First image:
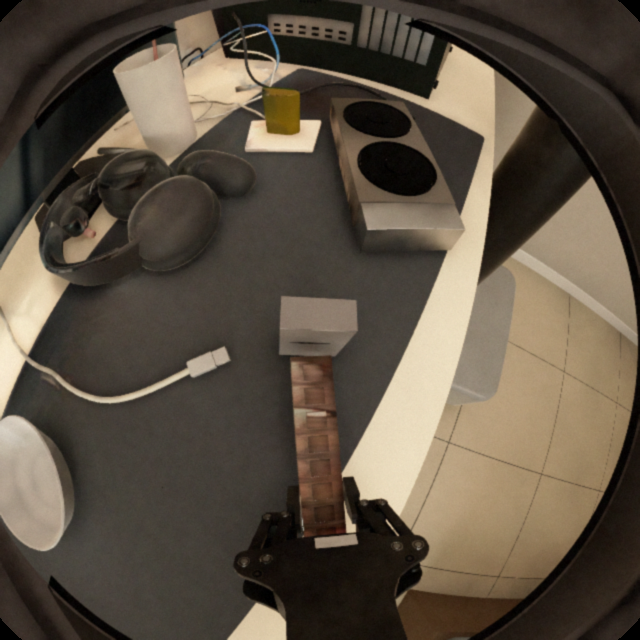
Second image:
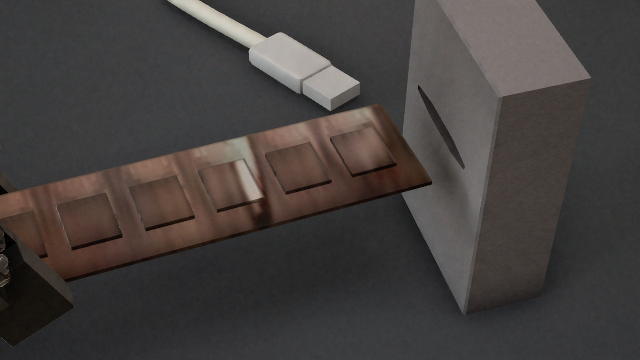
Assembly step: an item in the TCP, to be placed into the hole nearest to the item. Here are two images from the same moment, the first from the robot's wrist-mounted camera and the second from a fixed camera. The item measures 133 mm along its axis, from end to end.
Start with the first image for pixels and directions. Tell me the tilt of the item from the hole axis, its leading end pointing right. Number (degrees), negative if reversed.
-4.5
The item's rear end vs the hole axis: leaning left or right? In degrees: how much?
4.5° right
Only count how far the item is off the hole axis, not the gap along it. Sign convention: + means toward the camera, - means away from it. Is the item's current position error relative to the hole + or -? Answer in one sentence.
The error is -.
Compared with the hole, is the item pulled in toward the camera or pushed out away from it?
Pushed out
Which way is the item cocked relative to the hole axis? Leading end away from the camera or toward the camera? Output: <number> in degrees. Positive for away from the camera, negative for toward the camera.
+1.0
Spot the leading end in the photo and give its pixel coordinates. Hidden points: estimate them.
(310, 356)
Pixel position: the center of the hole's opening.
(310, 343)
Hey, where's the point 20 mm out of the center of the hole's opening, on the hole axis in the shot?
(310, 372)
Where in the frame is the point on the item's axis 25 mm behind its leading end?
(313, 393)
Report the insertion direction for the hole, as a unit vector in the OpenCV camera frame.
[0.00, -0.95, 0.32]
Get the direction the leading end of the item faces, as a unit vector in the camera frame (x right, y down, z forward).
[-0.08, -0.94, 0.34]
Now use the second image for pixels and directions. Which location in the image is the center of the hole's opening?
(440, 126)
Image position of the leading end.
(405, 142)
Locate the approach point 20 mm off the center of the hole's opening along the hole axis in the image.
(358, 143)
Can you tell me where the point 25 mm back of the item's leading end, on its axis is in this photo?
(305, 168)
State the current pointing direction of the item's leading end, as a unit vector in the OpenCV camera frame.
[0.92, -0.24, 0.30]
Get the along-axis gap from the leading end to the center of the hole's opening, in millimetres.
8.5
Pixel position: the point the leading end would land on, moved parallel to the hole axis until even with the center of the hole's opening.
(440, 135)
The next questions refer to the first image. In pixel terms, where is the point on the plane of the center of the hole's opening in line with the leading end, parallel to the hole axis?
(310, 344)
